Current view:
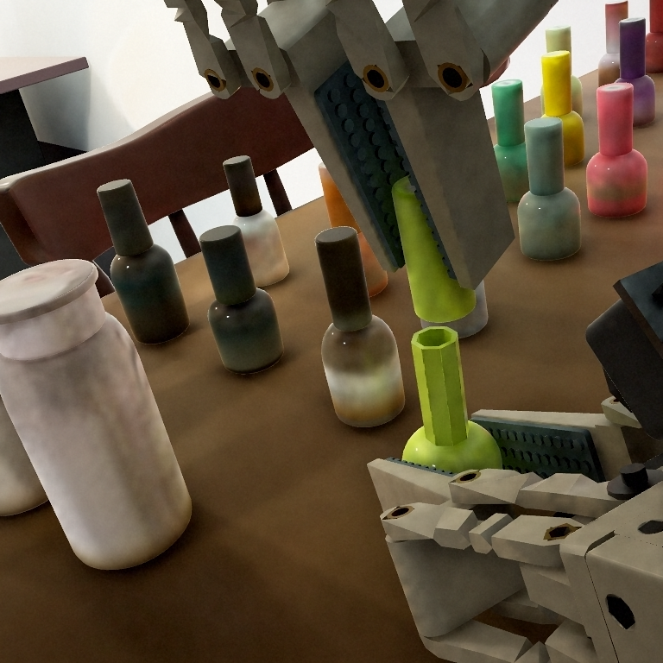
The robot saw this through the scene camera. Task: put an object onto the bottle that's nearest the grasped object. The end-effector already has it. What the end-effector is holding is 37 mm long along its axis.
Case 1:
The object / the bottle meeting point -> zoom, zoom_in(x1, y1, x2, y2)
zoom_in(360, 190, 530, 360)
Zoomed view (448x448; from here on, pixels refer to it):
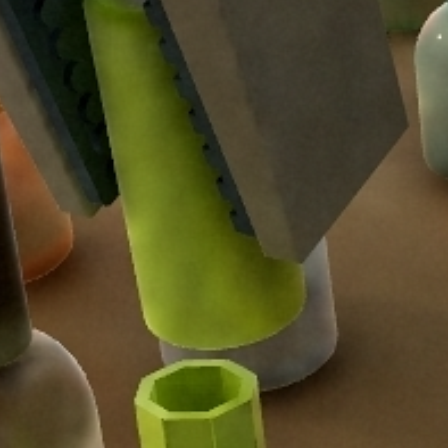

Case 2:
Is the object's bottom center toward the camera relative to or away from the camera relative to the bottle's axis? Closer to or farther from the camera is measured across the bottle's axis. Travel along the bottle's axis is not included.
away

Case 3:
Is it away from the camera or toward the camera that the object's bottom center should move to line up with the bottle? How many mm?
toward, 4.0 mm

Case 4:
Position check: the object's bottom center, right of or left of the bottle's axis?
right
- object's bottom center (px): [225, 310]
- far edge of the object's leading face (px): [219, 272]
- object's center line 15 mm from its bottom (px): [204, 181]
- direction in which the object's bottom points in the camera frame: [0.21, 0.84, 0.49]

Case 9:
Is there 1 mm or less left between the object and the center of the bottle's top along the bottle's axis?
no
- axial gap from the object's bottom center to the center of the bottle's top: 6.4 mm
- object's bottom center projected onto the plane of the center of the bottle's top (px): [232, 363]
